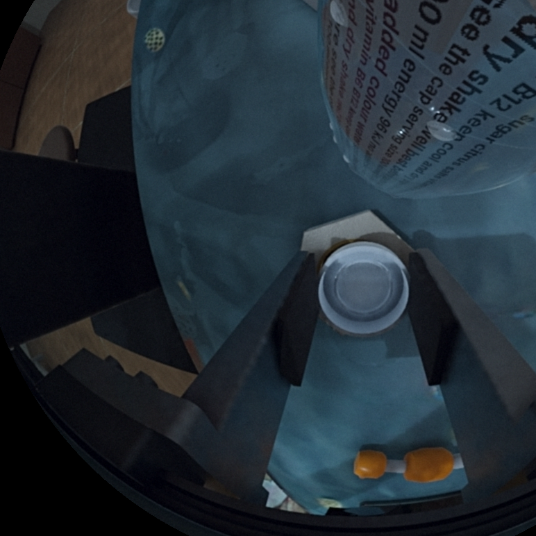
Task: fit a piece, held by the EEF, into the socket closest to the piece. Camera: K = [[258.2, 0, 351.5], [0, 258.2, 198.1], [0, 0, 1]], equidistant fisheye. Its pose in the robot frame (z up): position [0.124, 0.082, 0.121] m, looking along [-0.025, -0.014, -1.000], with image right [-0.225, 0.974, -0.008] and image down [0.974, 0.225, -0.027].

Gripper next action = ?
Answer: Move the piece 3.0 mm left and 5.8 mm down in the image. Then guide it straight in.

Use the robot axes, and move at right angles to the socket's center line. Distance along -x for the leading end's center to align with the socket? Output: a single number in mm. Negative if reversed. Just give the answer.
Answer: -6.3

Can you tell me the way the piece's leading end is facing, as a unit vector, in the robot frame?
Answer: [0.00, 0.03, -1.00]

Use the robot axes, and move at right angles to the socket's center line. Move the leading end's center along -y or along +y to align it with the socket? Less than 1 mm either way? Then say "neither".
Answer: -y

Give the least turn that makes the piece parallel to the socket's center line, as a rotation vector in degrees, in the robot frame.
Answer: [-2, 0, 0]

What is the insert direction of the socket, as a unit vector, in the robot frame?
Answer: [0.00, 0.00, -1.00]
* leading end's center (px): [363, 284]
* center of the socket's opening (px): [355, 277]
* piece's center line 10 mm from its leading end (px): [363, 292]
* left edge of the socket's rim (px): [319, 277]
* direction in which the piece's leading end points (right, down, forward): [0.03, 0.04, 1.00]
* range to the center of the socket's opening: 13.2 cm
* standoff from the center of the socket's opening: 29.7 mm
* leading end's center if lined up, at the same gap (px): [355, 297]
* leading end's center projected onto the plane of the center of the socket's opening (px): [361, 266]
